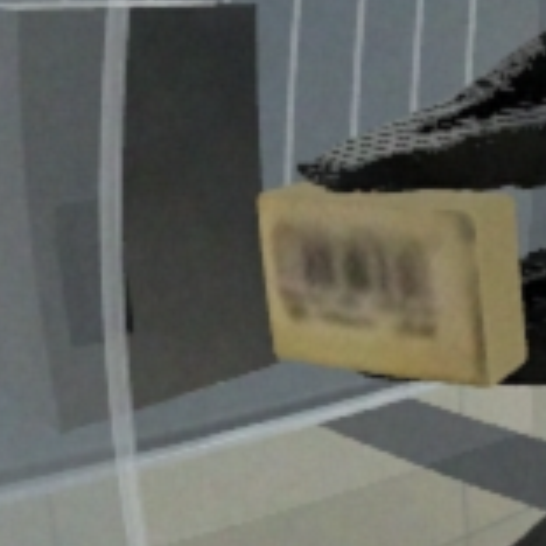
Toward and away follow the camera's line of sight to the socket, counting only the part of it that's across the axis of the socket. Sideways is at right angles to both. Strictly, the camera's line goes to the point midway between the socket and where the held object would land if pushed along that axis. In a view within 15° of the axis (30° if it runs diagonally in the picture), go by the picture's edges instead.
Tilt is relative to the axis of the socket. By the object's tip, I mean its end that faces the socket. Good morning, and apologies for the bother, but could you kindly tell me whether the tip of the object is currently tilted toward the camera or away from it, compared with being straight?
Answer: Toward
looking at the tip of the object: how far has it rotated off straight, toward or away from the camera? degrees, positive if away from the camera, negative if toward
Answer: -13°
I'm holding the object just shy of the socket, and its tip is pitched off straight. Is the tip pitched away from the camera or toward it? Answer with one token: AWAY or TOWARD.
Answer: TOWARD
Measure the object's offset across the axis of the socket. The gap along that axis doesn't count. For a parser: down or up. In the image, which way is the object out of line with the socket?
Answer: up
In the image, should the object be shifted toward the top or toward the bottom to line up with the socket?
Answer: Toward the bottom
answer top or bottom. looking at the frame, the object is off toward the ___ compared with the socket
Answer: top
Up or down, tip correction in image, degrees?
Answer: Up 9°
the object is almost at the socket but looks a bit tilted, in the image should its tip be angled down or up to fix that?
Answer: its tip should be angled up.
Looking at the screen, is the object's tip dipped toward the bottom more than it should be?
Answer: Yes
